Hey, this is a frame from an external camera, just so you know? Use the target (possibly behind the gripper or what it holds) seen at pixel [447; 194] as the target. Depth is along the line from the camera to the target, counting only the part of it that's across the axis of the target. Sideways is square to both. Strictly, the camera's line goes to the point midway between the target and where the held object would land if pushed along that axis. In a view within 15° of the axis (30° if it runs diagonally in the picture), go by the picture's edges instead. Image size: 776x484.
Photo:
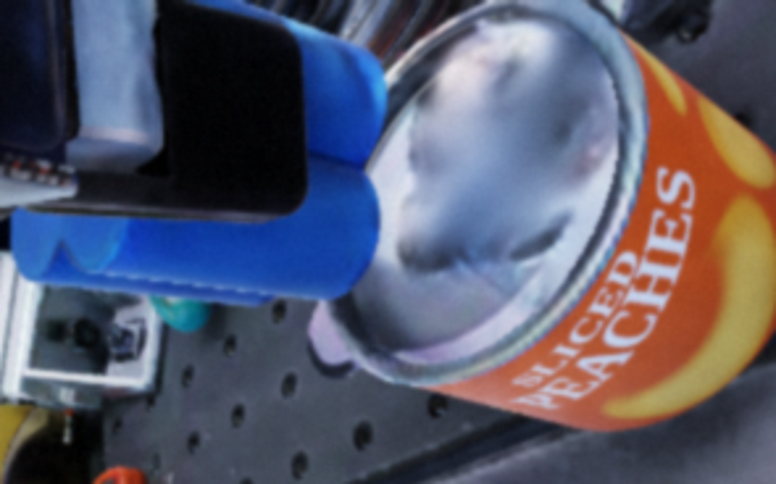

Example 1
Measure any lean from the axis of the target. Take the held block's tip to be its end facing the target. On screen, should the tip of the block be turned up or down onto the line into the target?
down

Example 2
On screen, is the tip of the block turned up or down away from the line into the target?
up

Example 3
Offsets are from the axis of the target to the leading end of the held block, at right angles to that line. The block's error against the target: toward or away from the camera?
Away

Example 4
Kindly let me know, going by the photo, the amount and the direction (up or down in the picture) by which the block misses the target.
Down, 8 mm

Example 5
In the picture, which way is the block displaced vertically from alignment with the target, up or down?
Down
